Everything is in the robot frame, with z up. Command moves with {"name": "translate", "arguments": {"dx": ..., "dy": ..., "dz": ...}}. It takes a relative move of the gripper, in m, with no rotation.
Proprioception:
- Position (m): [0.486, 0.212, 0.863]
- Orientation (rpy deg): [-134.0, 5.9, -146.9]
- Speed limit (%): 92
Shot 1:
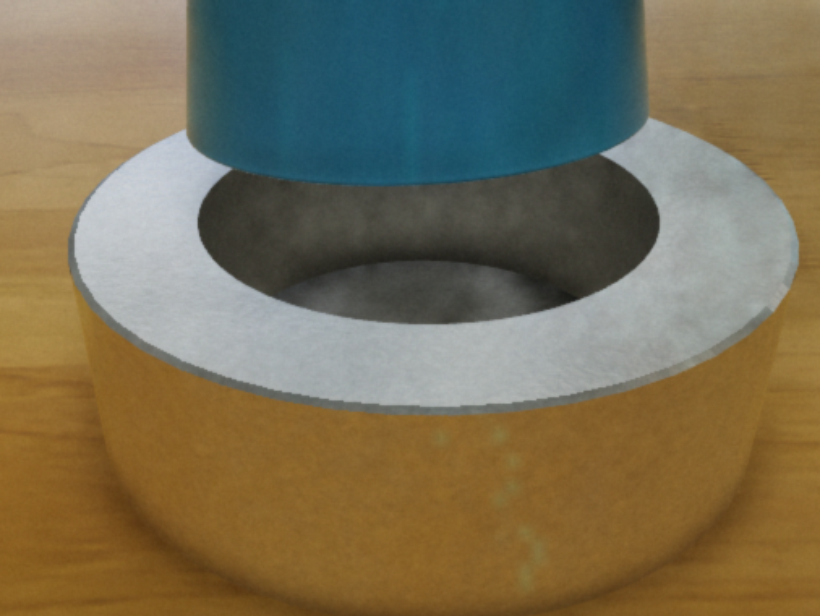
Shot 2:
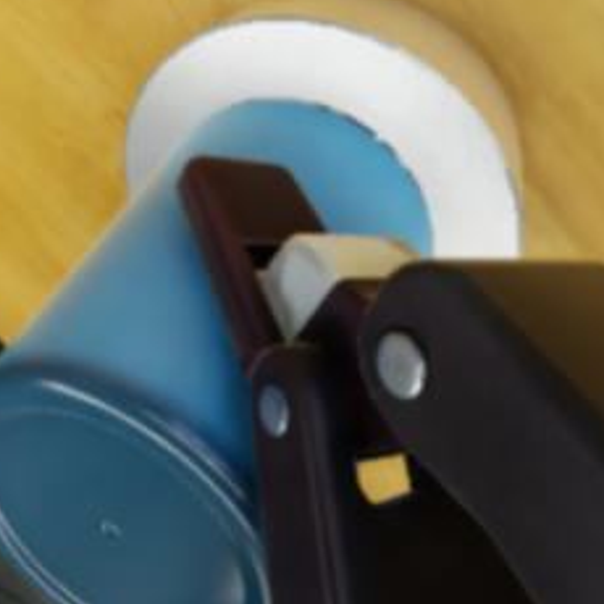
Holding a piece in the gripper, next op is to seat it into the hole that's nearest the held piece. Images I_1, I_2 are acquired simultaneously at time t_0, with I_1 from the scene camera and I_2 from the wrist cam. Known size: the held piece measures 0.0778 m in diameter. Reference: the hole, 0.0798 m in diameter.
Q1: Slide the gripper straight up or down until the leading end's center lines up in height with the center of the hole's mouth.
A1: {"name": "translate", "arguments": {"dx": 0.000, "dy": 0.000, "dz": -0.014}}
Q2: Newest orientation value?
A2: [-134.0, 5.9, -146.9]
